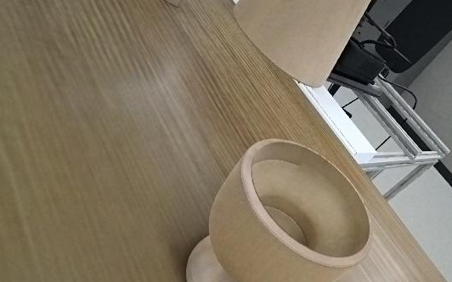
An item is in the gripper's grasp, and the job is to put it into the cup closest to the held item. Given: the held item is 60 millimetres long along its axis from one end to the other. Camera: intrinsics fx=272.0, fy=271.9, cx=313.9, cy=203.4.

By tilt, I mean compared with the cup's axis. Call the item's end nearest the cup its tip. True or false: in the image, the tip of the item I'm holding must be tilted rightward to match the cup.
True

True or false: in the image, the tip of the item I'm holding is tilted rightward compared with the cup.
False

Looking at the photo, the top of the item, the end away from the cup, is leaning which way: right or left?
right

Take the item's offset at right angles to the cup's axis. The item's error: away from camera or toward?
Away from the camera.

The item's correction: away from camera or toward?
Toward the camera.

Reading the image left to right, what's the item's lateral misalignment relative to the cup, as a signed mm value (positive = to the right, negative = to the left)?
-29.5 mm
